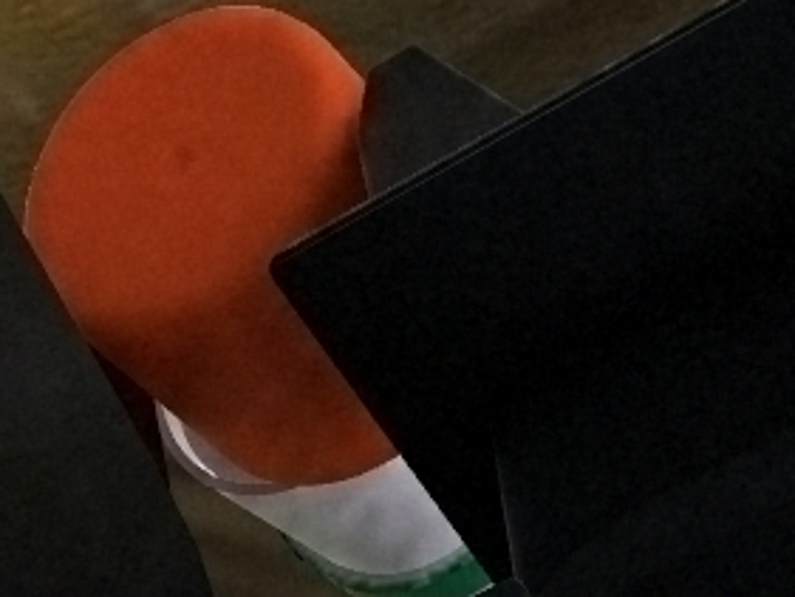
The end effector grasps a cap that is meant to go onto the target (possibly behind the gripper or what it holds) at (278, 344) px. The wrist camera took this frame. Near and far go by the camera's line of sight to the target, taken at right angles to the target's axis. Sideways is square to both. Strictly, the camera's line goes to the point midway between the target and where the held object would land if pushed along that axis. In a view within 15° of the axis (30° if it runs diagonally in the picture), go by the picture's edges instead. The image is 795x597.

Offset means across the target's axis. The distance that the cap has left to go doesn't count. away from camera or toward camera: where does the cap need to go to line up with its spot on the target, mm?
away from camera, 5.8 mm
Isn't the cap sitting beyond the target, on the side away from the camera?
No
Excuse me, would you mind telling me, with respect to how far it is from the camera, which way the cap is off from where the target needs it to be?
Too near the camera
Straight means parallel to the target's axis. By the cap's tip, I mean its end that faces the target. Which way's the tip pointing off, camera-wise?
Toward the camera.
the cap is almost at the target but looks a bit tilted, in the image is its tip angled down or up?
its tip is angled down.
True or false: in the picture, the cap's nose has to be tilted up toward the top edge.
True
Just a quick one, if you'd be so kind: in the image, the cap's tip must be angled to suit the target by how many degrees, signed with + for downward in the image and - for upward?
-4°
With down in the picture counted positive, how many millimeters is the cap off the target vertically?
-4.3 mm
